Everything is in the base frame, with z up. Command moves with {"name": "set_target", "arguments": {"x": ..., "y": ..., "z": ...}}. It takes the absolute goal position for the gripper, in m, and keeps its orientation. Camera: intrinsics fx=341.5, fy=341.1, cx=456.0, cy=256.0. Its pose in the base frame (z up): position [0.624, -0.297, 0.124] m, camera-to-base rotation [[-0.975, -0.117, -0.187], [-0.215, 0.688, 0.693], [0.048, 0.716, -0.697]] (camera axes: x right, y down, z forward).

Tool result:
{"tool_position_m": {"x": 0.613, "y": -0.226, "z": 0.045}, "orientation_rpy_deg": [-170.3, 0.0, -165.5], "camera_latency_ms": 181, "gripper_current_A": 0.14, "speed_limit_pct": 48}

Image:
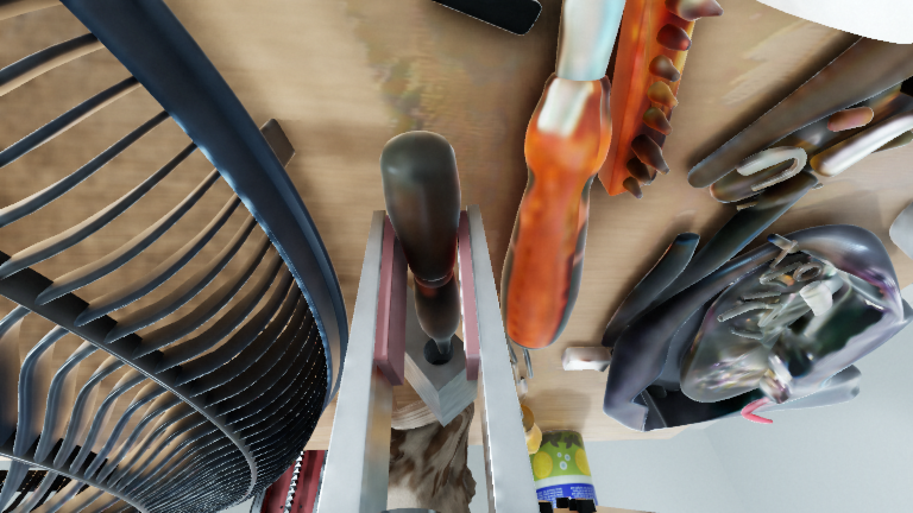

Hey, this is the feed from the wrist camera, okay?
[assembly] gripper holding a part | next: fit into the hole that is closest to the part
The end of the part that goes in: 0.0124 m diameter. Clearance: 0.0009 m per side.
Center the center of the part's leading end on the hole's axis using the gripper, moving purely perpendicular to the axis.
{"name": "set_target", "arguments": {"x": 0.615, "y": -0.225, "z": 0.045}}
